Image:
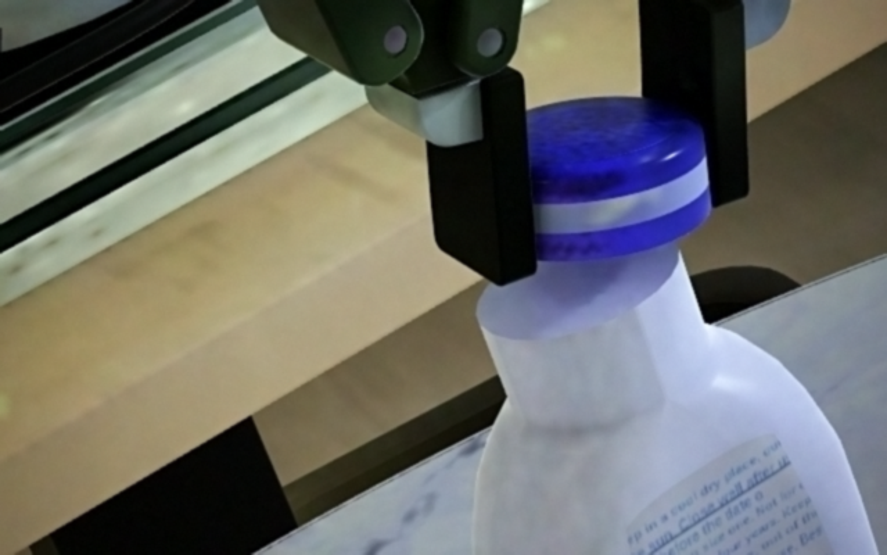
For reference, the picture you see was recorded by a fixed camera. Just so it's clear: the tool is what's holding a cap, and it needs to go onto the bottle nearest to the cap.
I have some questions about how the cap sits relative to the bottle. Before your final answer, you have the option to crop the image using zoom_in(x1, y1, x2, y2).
zoom_in(360, 0, 870, 510)
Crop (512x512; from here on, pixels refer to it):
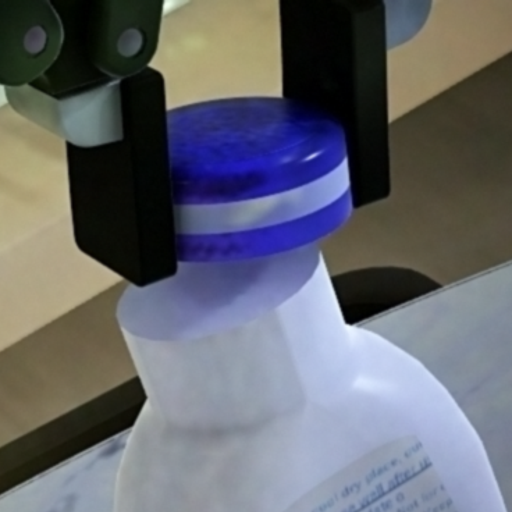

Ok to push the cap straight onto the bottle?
Not yet. Swing the cap's top 12 degrees left and 5 degrees closer to the camera, pivoting on its bottom. Move the cap 6 mm left and 3 mm closer to the camera. Then push it straight on.
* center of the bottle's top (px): (216,281)
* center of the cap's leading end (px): (235,220)
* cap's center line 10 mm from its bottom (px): (228,164)
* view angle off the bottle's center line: 64 degrees
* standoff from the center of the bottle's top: 8 mm
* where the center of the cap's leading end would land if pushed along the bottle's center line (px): (249,261)
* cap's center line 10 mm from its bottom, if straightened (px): (216,169)
